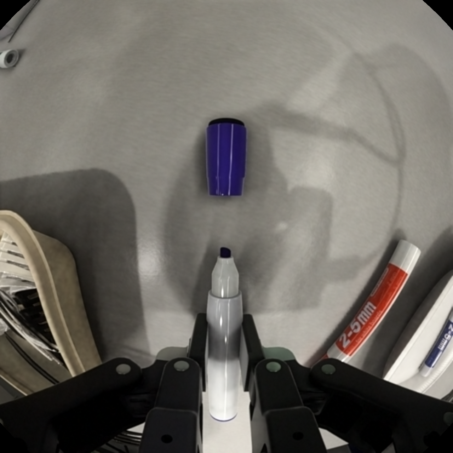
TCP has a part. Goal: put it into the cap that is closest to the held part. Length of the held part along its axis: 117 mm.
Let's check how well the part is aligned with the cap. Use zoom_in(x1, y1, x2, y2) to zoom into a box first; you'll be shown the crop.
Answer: zoom_in(130, 180, 310, 360)
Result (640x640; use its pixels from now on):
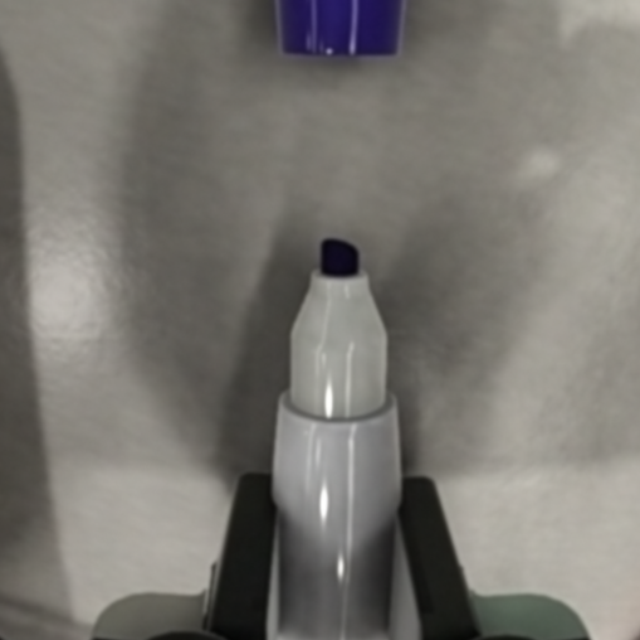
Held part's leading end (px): (336, 236)
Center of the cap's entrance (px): (339, 54)
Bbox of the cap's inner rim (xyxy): [289, 54, 391, 55]
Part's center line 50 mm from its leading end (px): (332, 576)
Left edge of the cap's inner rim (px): (288, 54)
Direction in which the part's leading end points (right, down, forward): [0.01, -1.00, -0.09]
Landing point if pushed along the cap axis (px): (338, 55)
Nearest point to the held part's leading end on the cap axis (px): (338, 230)
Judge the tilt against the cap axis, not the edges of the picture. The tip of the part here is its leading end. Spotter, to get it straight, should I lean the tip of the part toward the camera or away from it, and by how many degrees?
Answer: Toward the camera, 4°
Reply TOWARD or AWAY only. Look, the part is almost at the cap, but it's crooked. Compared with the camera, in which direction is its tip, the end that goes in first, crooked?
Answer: AWAY
